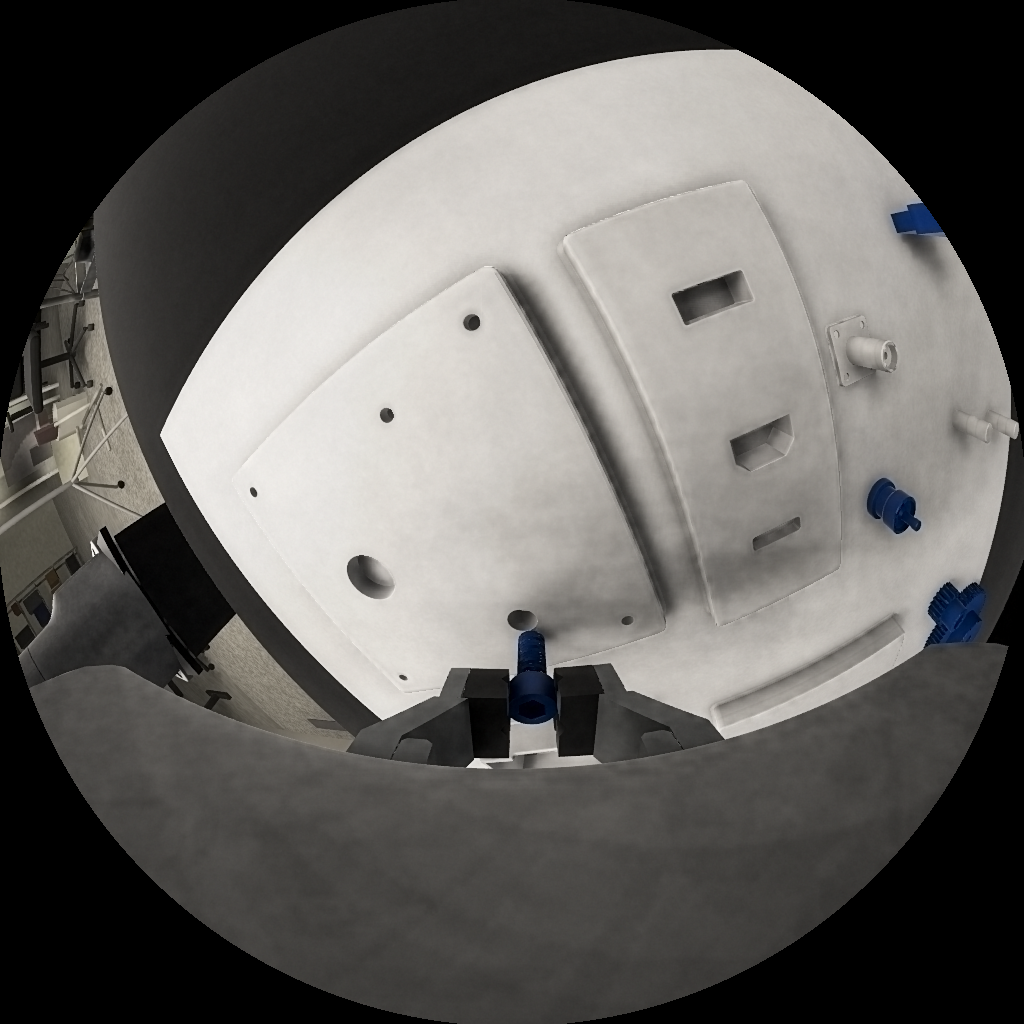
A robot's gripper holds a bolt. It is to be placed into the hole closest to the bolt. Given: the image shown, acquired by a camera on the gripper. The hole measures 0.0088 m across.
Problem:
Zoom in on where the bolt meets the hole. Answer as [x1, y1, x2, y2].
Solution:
[440, 570, 630, 760]
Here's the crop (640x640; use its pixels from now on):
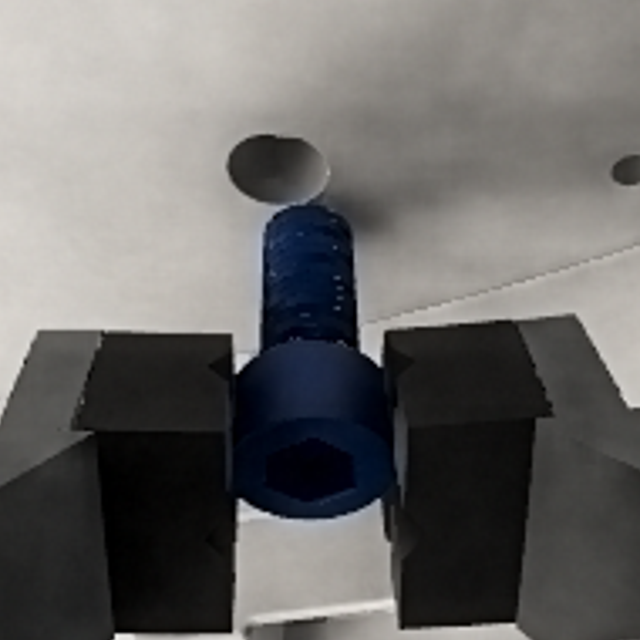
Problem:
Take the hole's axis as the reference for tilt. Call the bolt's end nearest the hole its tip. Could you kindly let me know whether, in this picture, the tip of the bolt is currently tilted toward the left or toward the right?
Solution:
The tip is tilted toward the left.
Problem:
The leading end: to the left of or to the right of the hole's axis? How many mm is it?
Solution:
right, 4 mm
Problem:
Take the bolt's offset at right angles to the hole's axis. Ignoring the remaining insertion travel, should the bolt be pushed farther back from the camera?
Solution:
No.
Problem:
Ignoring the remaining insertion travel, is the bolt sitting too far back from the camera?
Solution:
Yes.
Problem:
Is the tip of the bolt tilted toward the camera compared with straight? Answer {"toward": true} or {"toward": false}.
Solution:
{"toward": false}
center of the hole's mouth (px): [277, 171]
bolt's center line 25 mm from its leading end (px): [310, 439]
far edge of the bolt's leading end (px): [303, 268]
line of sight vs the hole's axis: 44°
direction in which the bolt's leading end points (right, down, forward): [0.03, -0.32, 0.95]
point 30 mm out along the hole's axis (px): [230, 449]
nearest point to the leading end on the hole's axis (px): [274, 191]
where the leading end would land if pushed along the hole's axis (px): [310, 214]
